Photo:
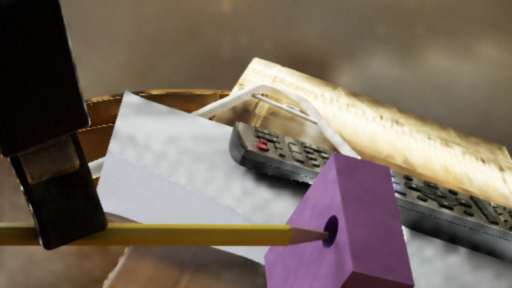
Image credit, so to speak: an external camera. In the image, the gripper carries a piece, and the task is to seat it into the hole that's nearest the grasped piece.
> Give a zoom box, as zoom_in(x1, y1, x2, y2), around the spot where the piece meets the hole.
zoom_in(250, 158, 380, 288)
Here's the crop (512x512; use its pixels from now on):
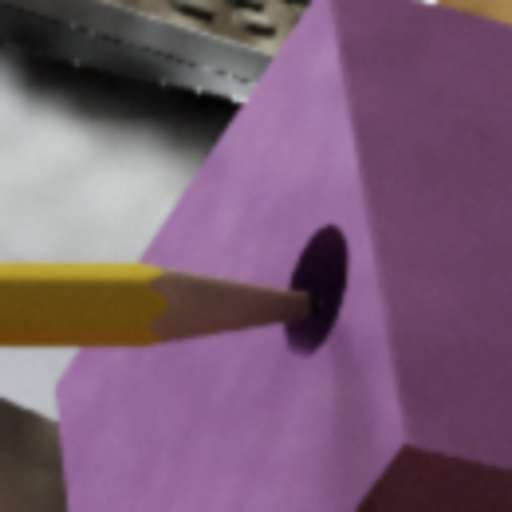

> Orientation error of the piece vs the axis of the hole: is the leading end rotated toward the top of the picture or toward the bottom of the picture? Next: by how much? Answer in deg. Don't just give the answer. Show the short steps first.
Leading end at [322, 306]
20 mm back along its center line: [109, 306]
If it were straight, that would be at [118, 256]
The difference has a component of 50.9 px toward the bottom of the picture
At about 11.51 px/mm, that's 50.9 / 11.51 = 4.4 mm
Its tail end leans asin(4.4 / 20) = 13° that way, so its leading end points toward the top of the picture
Final answer: Up, 13 degrees

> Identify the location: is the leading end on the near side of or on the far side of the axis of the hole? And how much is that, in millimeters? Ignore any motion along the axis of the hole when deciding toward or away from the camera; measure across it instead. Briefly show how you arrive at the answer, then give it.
Leading end at [322, 306], hole at [316, 291]
Gap along the axis ≈ 1.4 mm
Pushed straight in, it lands at [336, 309]
Its miss has a component of 24.0 px to the near side
Scale that way ≈ 4.61 px/mm
Offset = 24.0 / 4.61 = 5.2 mm
Final answer: Near side, 5.2 mm

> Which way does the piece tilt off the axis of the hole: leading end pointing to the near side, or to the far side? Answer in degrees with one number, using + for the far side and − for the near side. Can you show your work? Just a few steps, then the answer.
If it were straight, the piece would be seen about 66° from end-on
It's seen about 68° from end-on
Its tail end leans 68 - 66 = 2° to the far side, so its leading end points to the near side
Final answer: -2
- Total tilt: 13 degrees
